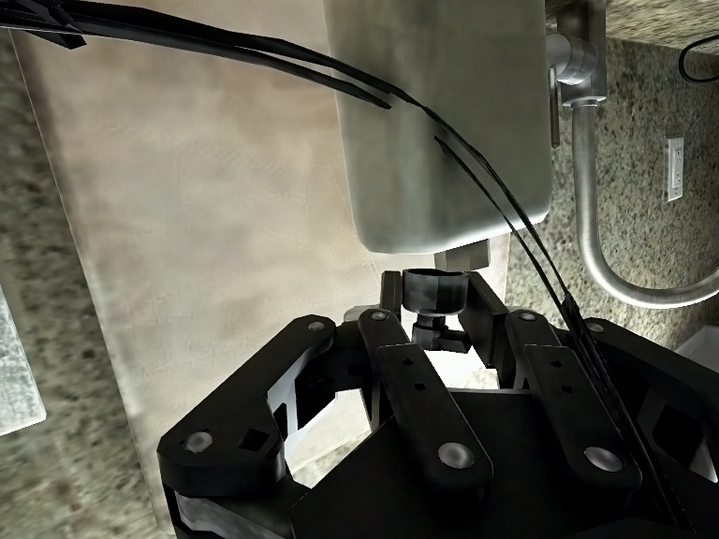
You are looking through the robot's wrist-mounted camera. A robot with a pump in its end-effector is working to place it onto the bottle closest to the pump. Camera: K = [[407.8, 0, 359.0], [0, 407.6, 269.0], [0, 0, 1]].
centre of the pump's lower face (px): (435, 270)
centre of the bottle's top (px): (462, 265)
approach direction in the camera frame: [-0.13, -0.97, -0.21]
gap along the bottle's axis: 3.6 mm
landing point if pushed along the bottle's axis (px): (434, 261)
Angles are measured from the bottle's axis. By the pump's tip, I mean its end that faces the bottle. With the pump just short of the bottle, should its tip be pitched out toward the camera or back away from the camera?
Out toward the camera
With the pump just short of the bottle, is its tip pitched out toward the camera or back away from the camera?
Back away from the camera
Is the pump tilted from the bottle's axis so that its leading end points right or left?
right
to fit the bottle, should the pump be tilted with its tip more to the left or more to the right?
left
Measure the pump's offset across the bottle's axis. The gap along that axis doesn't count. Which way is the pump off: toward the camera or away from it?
Away from the camera, 10.0 mm.
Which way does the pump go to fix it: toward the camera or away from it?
Toward the camera, 10.0 mm.
